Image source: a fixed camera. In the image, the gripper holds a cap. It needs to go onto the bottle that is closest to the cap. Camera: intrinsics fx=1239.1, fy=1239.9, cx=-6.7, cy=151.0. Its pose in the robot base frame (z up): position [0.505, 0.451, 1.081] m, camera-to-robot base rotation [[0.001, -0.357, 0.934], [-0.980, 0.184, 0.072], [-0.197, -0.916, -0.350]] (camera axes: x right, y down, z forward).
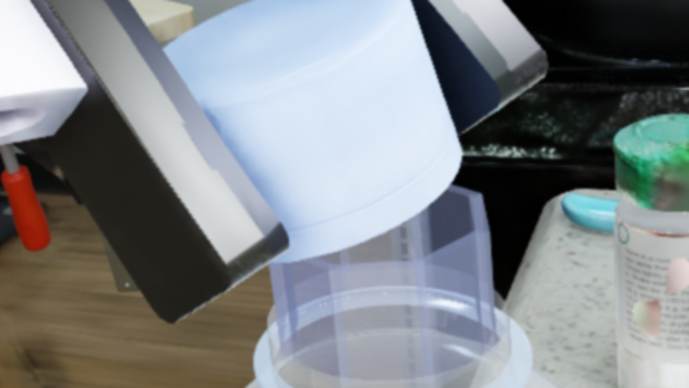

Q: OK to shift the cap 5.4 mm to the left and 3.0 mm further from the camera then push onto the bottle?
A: No. That move goes the wrong way. Tilt the cap's top 12° to the right, pivoting on its lower end. Move the cap 5.4 mm to the right and 3.0 mm further from the camera. Then slide it straight on.

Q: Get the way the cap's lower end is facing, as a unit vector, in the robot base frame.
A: [-0.02, -0.21, -0.98]

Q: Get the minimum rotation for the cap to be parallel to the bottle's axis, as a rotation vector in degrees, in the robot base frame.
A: [12, -1, 0]

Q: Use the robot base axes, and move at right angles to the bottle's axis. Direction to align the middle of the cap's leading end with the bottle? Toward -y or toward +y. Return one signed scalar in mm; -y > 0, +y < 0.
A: 5.9

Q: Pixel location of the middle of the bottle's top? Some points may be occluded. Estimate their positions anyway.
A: (374, 219)

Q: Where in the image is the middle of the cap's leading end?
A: (319, 188)

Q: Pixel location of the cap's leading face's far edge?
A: (315, 133)

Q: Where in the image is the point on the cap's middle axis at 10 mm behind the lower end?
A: (290, 107)

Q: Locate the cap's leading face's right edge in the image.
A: (462, 148)

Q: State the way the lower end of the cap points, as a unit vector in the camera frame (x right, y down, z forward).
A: [0.39, 0.86, 0.31]

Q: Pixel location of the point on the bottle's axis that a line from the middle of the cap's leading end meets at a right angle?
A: (370, 172)

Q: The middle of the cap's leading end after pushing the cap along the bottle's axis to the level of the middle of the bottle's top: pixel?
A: (325, 235)
